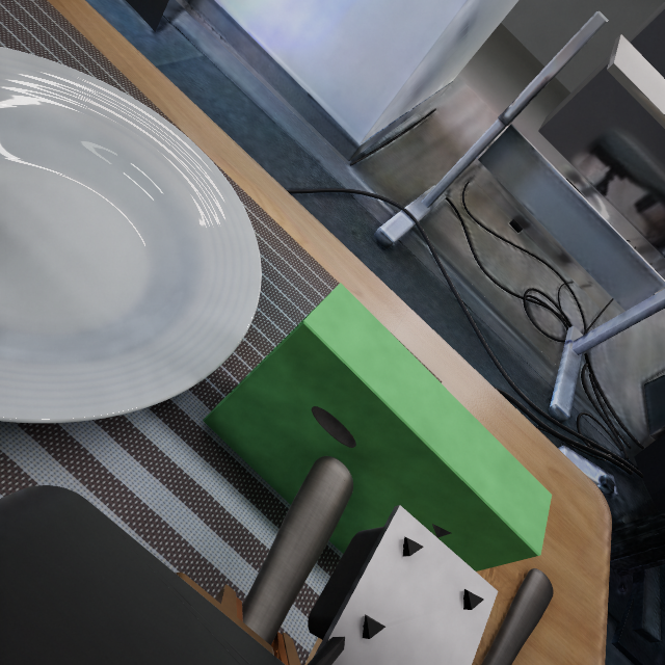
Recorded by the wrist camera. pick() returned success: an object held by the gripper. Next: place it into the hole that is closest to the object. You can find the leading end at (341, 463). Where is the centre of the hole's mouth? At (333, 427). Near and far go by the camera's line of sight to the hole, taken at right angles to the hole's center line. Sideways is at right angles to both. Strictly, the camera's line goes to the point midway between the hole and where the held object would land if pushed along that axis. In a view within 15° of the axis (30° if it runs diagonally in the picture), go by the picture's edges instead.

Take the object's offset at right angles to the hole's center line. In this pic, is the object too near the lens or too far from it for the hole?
Too far

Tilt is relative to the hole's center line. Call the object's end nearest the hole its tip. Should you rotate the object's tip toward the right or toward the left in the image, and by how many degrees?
Toward the right, 3°

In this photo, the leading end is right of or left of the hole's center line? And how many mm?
Right, 10.8 mm

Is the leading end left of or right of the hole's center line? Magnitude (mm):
Right, 10.8 mm

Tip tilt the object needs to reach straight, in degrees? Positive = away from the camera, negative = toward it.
-2°

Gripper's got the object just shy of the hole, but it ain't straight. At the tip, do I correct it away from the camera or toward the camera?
Toward

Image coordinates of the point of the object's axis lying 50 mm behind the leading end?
(284, 569)

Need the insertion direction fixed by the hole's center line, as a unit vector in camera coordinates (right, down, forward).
[0.44, -0.51, 0.74]

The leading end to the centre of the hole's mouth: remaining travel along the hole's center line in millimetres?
11.0 mm

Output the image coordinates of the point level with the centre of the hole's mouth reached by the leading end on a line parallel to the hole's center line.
(352, 445)
